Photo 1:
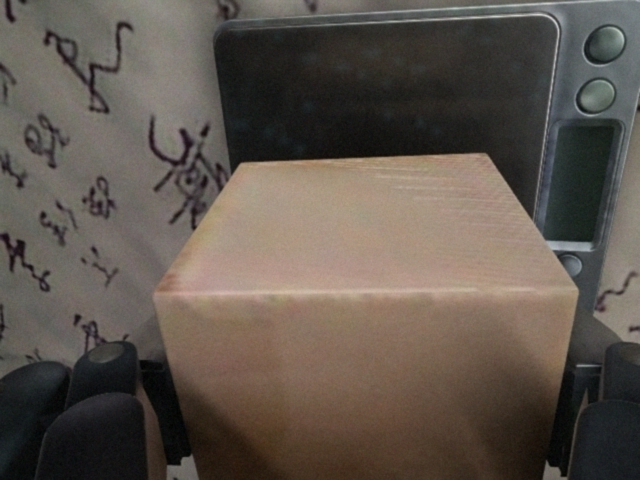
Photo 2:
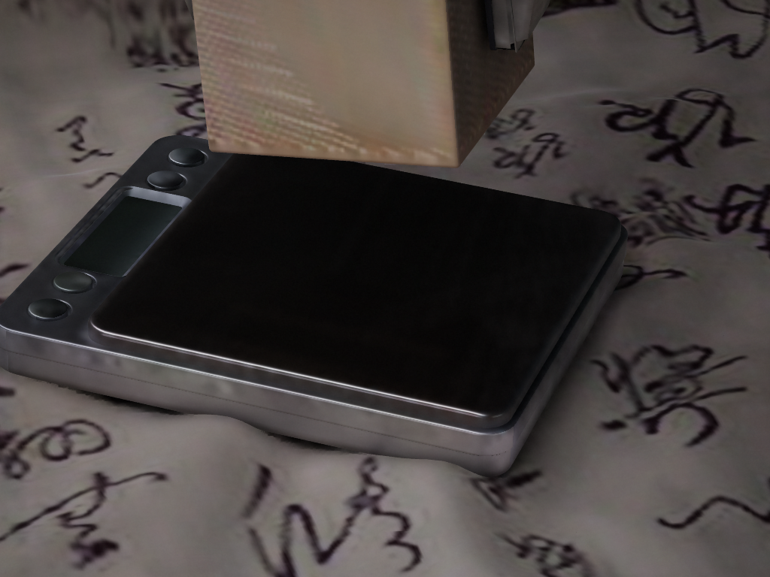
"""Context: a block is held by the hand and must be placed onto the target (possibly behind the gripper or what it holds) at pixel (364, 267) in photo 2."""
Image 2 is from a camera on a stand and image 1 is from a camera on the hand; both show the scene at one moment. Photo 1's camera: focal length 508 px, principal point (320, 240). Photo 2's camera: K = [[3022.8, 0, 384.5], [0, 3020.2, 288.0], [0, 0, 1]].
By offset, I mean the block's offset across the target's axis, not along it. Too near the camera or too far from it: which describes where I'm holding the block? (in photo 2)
Too far from it.
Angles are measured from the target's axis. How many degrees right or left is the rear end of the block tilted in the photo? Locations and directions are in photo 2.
7.4° left.
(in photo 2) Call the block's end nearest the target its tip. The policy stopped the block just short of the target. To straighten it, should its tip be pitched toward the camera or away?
Its tip should be pitched away from the camera.
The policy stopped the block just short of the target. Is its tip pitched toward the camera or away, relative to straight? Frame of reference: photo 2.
Its tip is pitched toward the camera.
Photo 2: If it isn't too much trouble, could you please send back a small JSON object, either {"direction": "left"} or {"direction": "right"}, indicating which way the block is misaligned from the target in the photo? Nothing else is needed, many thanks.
{"direction": "right"}
